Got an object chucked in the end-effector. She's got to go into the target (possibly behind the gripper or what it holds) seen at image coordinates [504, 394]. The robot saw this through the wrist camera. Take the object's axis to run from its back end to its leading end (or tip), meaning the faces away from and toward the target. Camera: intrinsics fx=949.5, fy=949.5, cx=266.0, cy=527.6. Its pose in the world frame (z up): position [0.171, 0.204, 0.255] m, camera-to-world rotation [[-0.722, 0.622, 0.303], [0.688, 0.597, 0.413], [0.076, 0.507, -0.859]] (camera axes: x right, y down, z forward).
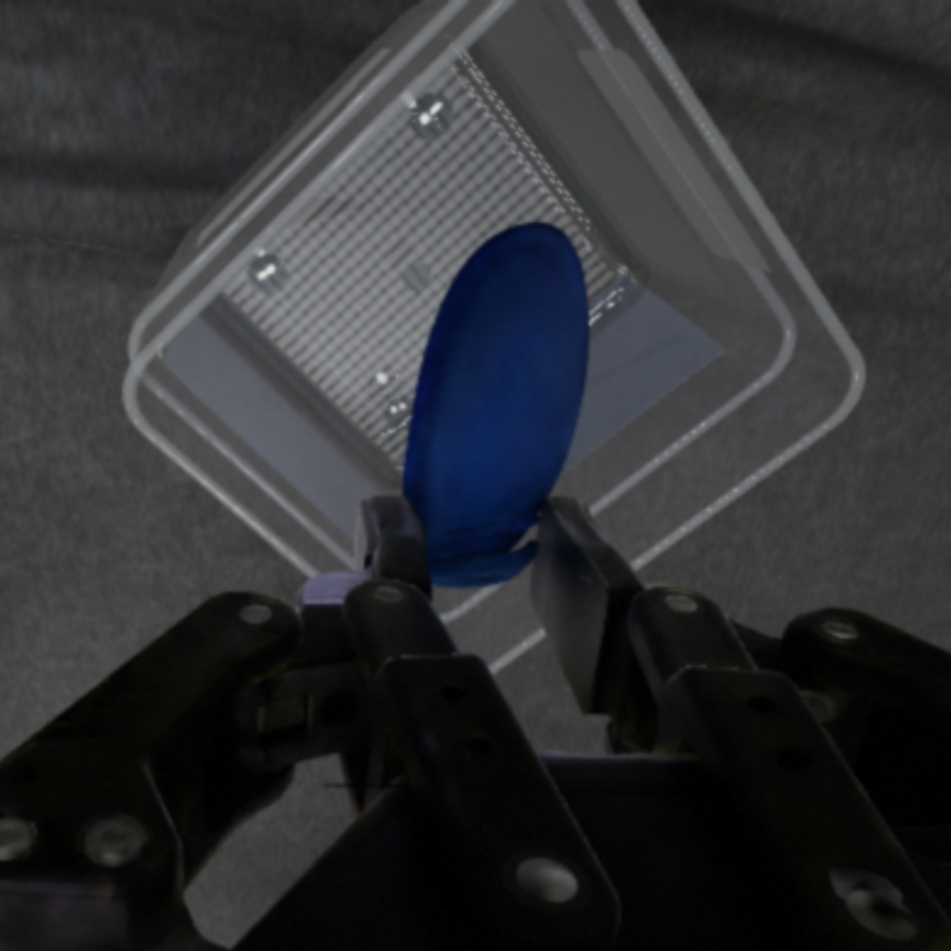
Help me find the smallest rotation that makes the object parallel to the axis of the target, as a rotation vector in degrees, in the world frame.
[-6, 0, 0]
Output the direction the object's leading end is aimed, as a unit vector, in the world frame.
[0.00, 0.11, -0.99]
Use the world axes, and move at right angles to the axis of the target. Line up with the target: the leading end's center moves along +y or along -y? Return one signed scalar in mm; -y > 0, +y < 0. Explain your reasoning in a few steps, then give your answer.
Move right ≈ 3.2 mm, along [-0.72, 0.69, 0.00]
Move down in the image ≈ -2.3 mm, along [0.69, 0.72, 0.00]
y: 3.2 × 0.69 + -2.3 × 0.72 = 0.6 mm
=> -0.6
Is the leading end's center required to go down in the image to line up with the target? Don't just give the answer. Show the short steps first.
Leading end at [493, 418], target at [504, 394]
Gap along the axis ≈ 5.1 mm
Pushed straight in, it lands at [485, 406]
Its miss has a component of 12.2 px down in the image
Scale that way ≈ 5.31 px/mm
Offset = 12.2 / 5.31 = 2.3 mm
=> no
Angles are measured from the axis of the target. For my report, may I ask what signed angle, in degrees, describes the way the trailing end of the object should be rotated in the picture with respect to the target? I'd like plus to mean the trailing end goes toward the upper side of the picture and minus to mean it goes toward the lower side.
-4°
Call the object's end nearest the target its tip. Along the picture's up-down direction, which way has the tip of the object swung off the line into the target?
Downward
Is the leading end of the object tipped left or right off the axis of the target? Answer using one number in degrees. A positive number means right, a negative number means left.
4
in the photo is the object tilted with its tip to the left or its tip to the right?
right
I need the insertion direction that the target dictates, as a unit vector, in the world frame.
[0.00, 0.00, -1.00]
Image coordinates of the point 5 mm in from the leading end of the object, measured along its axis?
[500, 428]
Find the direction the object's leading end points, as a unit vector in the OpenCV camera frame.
[0.00, -0.44, 0.90]
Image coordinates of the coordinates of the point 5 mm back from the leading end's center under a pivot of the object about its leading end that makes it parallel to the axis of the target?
[502, 430]
